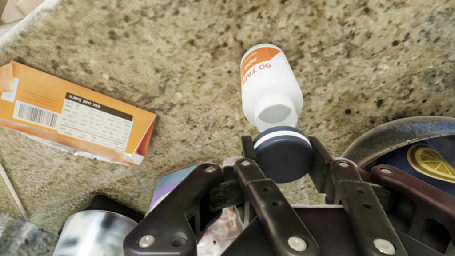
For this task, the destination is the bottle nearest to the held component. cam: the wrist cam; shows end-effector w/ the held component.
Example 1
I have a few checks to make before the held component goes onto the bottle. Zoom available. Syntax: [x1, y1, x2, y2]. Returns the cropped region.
[240, 70, 350, 180]
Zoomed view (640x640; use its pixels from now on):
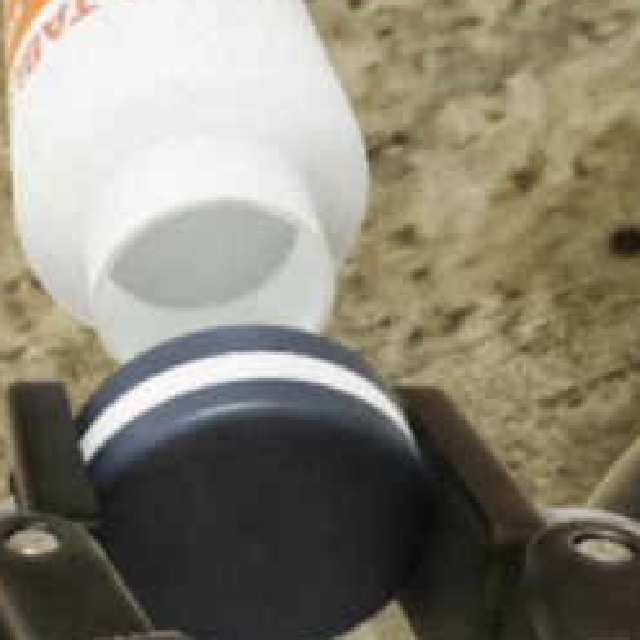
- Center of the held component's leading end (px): (231, 458)
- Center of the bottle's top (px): (213, 299)
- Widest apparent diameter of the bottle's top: 243 px
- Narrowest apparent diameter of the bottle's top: 188 px
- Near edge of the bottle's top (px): (190, 201)
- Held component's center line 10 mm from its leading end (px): (245, 518)
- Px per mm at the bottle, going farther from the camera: 6.1
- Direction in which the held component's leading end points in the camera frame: [0.02, -0.60, 0.80]
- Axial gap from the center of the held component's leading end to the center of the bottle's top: 27 mm
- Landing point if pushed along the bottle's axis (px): (200, 319)
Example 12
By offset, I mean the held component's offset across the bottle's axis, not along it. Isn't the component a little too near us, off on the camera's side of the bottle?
No
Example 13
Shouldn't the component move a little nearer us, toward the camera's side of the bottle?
Yes
